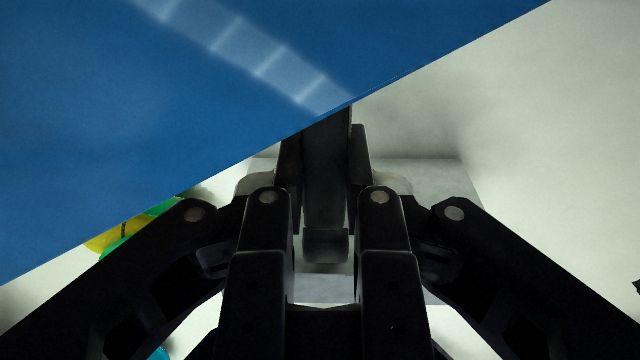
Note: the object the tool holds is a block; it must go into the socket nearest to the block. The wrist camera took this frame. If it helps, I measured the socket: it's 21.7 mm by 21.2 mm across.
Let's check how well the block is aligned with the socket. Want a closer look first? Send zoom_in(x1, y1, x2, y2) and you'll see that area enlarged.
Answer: zoom_in(210, 90, 440, 320)
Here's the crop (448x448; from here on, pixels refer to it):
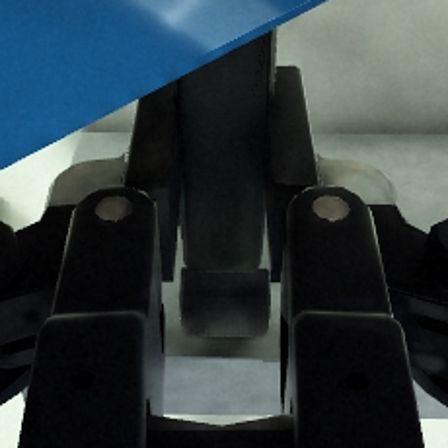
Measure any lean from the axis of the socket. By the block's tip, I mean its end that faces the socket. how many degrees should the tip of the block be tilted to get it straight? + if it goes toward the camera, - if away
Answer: +10.7°
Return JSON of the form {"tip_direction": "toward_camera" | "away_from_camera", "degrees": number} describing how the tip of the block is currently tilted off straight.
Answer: {"tip_direction": "away_from_camera", "degrees": 10.7}
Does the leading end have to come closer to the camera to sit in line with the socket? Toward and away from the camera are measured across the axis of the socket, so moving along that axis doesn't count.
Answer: Yes
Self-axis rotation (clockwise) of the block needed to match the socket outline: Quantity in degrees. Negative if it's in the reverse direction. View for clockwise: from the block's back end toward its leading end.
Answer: 1.2
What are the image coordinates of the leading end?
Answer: (221, 240)
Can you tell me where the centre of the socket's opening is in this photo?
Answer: (224, 300)
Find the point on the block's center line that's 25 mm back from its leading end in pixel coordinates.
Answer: (220, 167)
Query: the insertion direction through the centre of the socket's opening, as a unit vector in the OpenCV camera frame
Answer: [0.01, 0.79, 0.62]
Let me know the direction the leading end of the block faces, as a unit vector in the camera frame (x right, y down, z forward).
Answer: [0.01, 0.66, 0.75]
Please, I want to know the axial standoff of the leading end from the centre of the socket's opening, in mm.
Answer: 13.5
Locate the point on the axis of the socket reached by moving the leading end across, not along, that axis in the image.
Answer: (223, 259)
